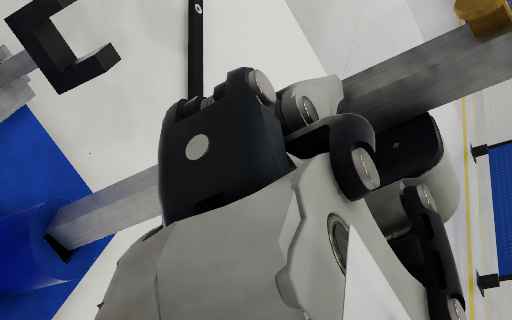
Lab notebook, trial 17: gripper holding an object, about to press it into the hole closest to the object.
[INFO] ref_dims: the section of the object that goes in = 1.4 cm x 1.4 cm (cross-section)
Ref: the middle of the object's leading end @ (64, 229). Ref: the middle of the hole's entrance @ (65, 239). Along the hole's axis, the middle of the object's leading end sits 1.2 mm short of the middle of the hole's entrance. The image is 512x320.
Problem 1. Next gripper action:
Tilt the object's back end 4° toward the bottom of the picture, pivoting on its leading end. Roll it 9° clockwise, as seen from its back end. Move the object 4.0 mm toward the bottom of the picture. Then push it straight in.
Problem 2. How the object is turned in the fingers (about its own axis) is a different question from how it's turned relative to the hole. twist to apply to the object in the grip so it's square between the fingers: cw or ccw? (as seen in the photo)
cw
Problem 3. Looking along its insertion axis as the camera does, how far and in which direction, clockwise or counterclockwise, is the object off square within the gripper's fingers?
It's 6° counterclockwise off square in the fingers.
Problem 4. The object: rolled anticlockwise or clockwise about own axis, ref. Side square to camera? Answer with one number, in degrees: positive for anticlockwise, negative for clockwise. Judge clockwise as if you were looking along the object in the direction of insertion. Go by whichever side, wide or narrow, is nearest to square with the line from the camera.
31
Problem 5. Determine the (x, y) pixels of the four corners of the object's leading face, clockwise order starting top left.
(59, 207), (82, 227), (68, 251), (44, 231)
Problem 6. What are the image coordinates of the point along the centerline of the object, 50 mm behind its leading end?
(144, 195)
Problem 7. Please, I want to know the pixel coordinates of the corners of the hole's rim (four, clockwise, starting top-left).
(64, 215), (84, 240), (66, 263), (44, 237)
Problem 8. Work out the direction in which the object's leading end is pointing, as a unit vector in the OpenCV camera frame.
[-0.80, 0.33, 0.51]
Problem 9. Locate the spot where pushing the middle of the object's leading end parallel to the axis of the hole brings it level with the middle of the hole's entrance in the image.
(62, 230)
